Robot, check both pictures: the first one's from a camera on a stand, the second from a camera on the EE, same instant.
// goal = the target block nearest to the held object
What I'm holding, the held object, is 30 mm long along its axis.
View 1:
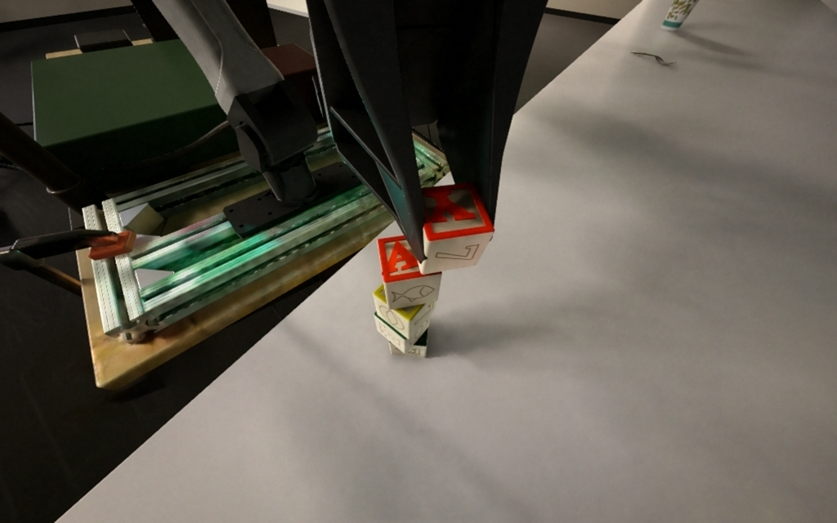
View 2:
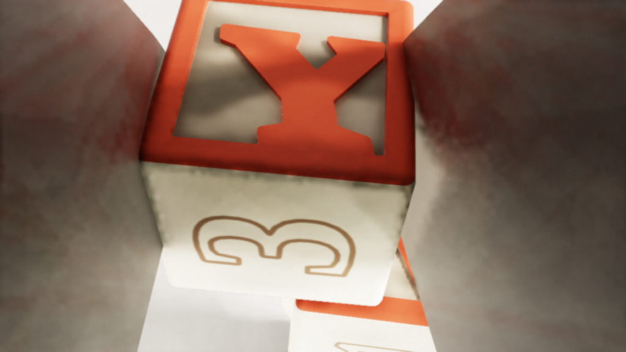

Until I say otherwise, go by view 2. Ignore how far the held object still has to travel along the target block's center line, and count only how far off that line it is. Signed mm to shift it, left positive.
-18.2 mm
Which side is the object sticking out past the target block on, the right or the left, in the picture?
left
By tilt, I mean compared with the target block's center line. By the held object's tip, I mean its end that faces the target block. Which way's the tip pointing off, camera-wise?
Toward the camera.
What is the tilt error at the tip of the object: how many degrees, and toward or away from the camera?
7° toward the camera
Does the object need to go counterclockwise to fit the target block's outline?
No
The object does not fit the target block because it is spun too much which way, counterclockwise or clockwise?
counterclockwise
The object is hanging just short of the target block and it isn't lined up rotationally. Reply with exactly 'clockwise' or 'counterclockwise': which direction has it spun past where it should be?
counterclockwise
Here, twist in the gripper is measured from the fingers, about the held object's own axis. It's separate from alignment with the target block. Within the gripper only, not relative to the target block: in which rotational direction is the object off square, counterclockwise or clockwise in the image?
Clockwise
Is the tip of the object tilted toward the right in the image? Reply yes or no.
yes
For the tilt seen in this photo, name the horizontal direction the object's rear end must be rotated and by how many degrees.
Right, 2°
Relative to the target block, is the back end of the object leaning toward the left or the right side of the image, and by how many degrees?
Toward the left side, 2 degrees
